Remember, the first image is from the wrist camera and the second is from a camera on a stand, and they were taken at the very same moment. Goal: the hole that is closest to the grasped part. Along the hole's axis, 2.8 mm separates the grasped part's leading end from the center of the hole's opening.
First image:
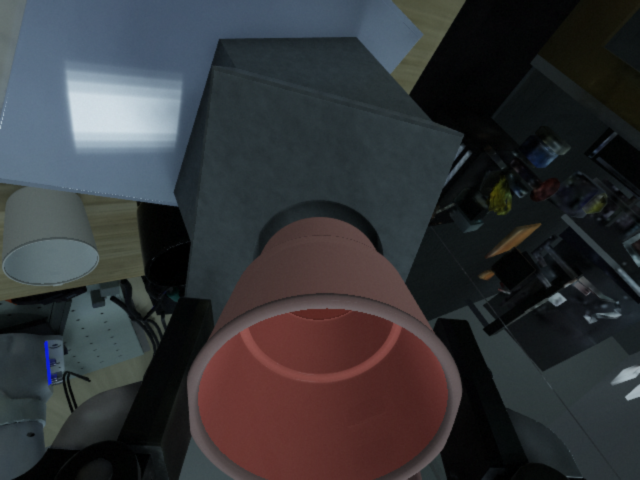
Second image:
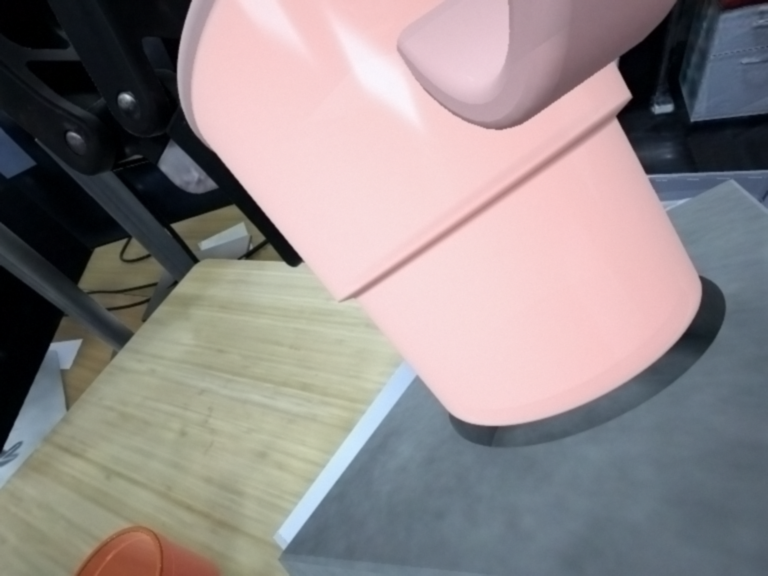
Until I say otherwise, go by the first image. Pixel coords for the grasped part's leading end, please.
[319, 271]

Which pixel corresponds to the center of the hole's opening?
[318, 262]

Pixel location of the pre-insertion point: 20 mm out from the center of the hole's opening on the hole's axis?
[318, 289]

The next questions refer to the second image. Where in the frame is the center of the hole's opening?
[559, 348]

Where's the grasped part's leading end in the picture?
[554, 341]

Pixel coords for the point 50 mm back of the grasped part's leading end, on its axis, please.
[399, 115]

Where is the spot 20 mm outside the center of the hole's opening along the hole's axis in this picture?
[500, 263]

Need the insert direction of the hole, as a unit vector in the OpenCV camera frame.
[0.58, 0.81, 0.04]

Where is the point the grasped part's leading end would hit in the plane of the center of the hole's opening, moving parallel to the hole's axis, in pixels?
[562, 354]

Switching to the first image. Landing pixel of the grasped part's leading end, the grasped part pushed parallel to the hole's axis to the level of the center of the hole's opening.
[319, 268]

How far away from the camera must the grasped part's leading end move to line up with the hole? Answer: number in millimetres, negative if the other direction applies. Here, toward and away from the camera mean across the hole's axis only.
-2.7

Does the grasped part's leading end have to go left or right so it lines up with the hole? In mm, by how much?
left, 0.3 mm

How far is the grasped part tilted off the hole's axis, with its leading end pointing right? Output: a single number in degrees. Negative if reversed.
-1

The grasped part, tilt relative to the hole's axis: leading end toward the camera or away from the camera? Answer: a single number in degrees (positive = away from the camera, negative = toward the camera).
0
